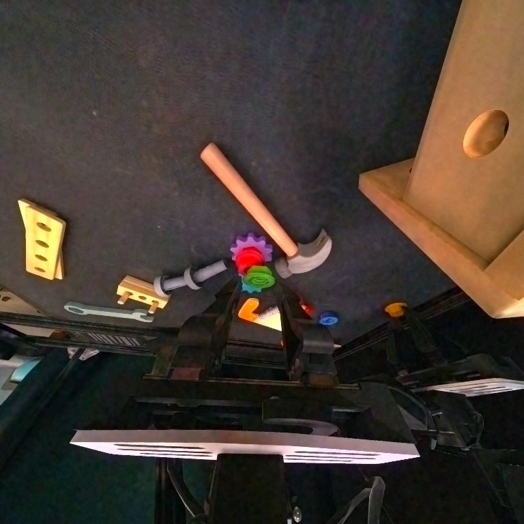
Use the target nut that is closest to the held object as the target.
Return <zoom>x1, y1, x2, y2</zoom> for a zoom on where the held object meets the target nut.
<zoom>190, 220, 290, 320</zoom>
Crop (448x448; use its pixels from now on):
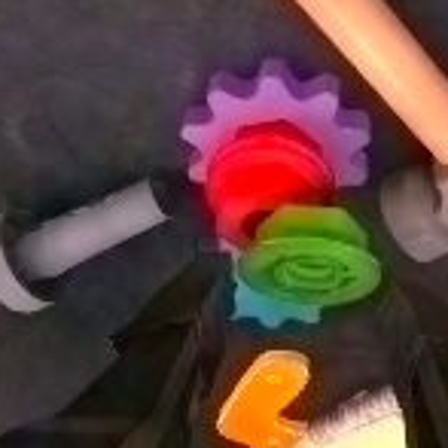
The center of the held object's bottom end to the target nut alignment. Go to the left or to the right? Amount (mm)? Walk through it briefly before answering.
Leading end at [311, 231], target nut at [265, 228]
Gap along the axis ≈ 4.1 mm
Pushed straight on, it lands at [312, 219]
Its miss has a component of 45.4 px to the right
Scale that way ≈ 3.94 px/mm
Offset = 45.4 / 3.94 = 11.5 mm
Final answer: Left, 11.5 mm
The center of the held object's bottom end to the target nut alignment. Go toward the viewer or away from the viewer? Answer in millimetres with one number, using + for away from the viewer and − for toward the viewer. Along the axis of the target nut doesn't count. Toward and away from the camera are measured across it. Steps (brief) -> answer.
Leading end at [311, 231], target nut at [265, 228]
Gap along the axis ≈ 4.1 mm
Pushed straight on, it lands at [312, 219]
Its miss has a component of 13.3 px toward the viewer
Scale that way ≈ 2.63 px/mm
Offset = 13.3 / 2.63 = 5.1 mm
Final answer: 5.1
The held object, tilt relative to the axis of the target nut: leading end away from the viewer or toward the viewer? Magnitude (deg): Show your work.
If it were straight, the held object would be seen about 49° from end-on
It's seen about 60° from end-on
Its back end leans 60 - 49 = 11° away from the viewer, so its leading end points toward the viewer
Final answer: Toward, 11°
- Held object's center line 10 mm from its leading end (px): [309, 267]
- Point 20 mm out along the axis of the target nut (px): [258, 291]
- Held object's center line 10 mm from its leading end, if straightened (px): [309, 262]
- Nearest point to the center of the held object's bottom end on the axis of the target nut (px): [264, 240]
